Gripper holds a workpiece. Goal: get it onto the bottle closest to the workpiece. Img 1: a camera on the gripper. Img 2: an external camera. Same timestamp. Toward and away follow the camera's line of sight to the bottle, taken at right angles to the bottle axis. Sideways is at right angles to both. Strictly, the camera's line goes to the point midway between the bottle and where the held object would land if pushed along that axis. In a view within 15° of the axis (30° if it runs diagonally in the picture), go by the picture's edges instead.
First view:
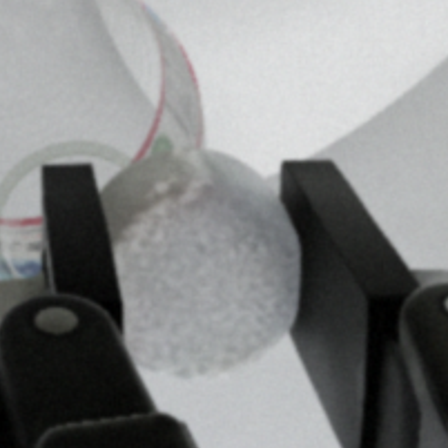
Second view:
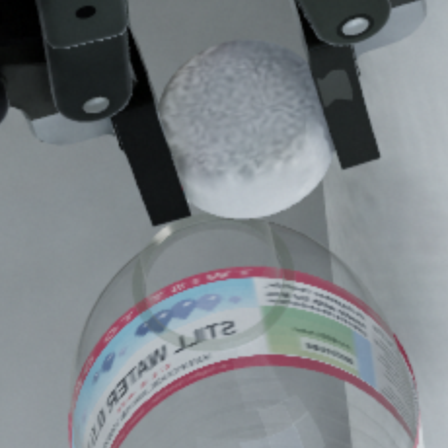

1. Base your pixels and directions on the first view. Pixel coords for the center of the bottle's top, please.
[86, 256]
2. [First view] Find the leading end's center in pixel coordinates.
[184, 245]
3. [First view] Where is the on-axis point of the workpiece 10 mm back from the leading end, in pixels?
[197, 281]
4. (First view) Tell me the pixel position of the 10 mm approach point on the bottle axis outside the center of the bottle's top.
[98, 286]
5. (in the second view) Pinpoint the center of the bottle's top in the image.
[205, 246]
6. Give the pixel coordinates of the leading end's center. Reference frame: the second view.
[250, 144]
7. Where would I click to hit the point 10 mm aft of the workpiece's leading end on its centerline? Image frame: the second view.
[240, 113]
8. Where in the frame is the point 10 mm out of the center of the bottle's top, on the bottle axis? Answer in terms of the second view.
[198, 213]
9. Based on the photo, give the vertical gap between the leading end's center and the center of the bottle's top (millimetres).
15 mm
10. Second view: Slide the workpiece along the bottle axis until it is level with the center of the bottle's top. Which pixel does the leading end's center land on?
[259, 194]
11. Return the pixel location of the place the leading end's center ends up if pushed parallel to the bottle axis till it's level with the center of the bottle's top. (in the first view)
[160, 204]
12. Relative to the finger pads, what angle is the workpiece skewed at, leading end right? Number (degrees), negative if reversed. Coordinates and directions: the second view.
0
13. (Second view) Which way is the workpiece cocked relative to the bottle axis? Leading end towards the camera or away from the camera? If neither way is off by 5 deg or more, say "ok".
ok
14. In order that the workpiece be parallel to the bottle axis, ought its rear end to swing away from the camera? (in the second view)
yes
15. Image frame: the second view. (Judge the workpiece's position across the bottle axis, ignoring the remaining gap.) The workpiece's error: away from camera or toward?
Away from the camera.
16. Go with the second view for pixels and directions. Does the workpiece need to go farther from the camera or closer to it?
Closer to the camera, by 8 mm.
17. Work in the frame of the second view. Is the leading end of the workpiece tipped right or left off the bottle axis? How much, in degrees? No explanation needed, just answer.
right, 4 deg
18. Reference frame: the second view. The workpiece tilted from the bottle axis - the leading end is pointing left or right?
right
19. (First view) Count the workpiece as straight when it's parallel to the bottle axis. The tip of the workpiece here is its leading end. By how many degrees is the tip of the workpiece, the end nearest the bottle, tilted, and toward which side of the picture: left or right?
5° to the right
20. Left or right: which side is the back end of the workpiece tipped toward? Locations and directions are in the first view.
Left
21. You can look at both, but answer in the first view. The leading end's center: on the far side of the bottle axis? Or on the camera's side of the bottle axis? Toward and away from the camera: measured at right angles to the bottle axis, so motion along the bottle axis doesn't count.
camera's side
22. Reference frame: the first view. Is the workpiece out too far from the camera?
No
